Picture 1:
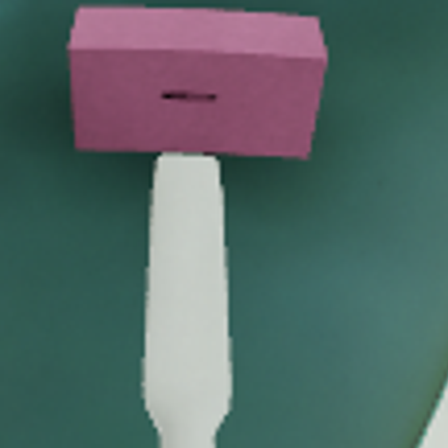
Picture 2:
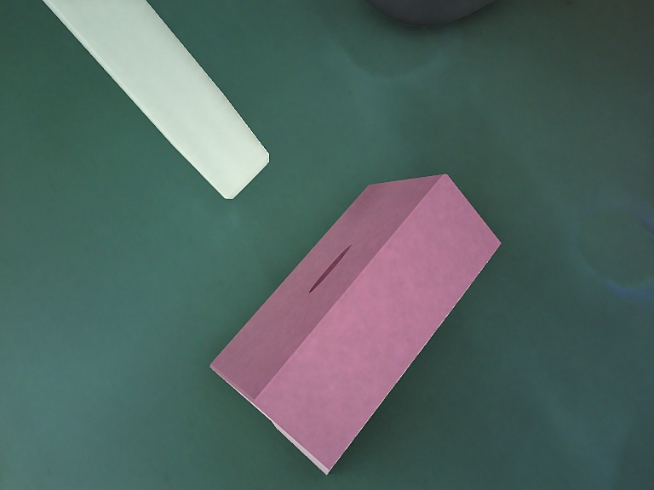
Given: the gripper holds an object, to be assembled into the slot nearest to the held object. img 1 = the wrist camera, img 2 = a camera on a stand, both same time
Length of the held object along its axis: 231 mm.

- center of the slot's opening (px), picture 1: (188, 96)
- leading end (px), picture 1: (187, 155)
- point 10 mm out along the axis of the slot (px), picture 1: (188, 114)
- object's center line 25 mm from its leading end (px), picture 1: (187, 203)
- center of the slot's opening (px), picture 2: (330, 268)
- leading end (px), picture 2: (251, 180)
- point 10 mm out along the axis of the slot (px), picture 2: (306, 243)
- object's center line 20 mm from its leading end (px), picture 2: (198, 119)
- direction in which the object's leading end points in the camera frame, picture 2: [0.57, 0.68, 0.46]
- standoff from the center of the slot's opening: 33 mm
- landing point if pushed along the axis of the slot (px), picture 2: (333, 267)
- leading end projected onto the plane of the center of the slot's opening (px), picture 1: (188, 92)

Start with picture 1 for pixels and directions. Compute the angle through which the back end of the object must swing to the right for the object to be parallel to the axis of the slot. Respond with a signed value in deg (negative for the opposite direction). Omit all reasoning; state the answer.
0

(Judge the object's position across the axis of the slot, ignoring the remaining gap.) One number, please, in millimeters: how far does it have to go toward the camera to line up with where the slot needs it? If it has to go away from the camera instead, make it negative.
-2 mm

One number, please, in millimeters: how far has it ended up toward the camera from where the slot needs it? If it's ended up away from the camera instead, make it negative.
+2 mm

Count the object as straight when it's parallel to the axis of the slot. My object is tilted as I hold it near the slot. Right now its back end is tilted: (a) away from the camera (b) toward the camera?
b

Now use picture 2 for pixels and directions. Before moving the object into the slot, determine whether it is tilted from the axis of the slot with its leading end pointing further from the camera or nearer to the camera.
further

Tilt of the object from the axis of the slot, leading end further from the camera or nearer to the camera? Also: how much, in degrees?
8° further
